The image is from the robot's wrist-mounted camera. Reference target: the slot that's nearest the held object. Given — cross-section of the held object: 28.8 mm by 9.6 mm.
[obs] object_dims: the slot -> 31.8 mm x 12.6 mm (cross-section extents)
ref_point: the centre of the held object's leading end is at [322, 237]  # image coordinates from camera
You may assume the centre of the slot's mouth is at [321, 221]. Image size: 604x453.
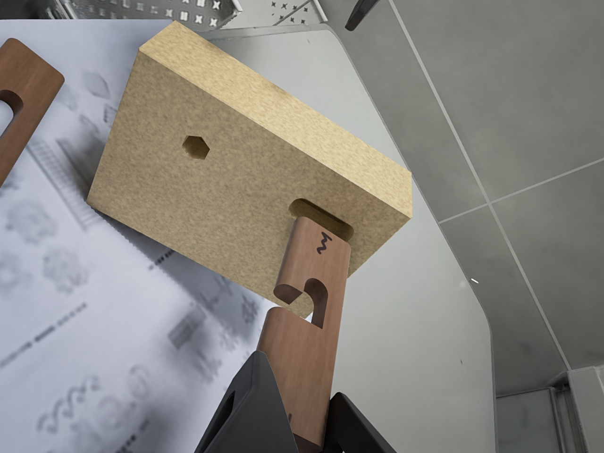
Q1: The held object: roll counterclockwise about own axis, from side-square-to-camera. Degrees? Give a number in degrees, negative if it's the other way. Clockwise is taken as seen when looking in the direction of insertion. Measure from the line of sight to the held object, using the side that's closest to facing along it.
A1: -27

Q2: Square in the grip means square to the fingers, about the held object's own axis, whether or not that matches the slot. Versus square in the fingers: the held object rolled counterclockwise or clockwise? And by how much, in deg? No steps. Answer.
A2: Clockwise, 2°

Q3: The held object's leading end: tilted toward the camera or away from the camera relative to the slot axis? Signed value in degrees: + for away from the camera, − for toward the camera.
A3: -1

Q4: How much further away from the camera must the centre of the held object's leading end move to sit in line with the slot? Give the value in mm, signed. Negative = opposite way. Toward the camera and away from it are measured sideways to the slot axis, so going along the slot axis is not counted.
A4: -3

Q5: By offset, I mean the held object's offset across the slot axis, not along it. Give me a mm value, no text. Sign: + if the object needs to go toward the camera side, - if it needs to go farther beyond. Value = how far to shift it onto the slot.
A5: 3

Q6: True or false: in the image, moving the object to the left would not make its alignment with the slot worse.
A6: True

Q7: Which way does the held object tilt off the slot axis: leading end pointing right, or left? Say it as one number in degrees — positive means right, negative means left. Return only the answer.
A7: 0

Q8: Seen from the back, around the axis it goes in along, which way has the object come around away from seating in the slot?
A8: Clockwise

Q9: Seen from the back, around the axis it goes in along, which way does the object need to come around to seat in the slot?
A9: Counterclockwise
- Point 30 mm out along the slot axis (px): [311, 268]

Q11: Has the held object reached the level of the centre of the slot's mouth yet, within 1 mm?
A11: No
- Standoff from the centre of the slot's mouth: 7 mm
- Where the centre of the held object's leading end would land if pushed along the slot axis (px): [324, 227]
